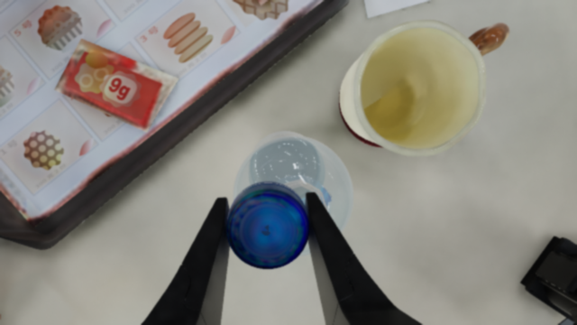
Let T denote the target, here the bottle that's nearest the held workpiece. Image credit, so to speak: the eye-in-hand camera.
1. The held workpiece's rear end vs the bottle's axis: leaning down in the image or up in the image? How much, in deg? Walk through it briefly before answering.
Leading end at [268, 218]
10 mm back along its center line: [268, 226]
If it were straight, that would be at [267, 225]
The difference has a component of 1.2 px down in the image
At about 2.5 px/mm, that's 1.2 / 2.5 = 0.5 mm
Its rear end leans asin(0.5 / 10) = 3° that way, so its leading end points up in the image
Answer: 3° down
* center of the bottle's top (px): [298, 213]
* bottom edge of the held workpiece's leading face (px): [268, 255]
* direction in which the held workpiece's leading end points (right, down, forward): [-0.06, -0.16, 0.99]
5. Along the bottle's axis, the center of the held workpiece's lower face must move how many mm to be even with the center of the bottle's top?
Unclear when looking along the axis: about 0 to 16 mm. A side view would help.
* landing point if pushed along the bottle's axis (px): [268, 212]
